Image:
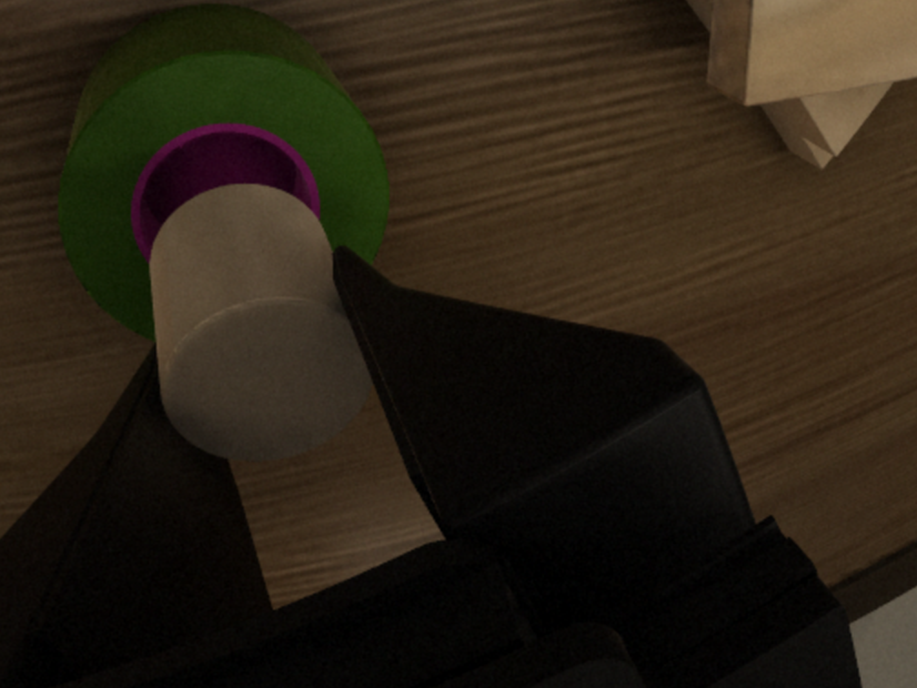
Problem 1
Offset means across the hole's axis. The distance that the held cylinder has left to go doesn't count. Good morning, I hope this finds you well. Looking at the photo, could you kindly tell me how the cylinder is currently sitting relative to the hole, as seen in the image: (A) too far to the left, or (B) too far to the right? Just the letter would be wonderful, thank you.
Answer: B

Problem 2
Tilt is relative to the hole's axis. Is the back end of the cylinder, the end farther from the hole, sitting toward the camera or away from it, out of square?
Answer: Away from it
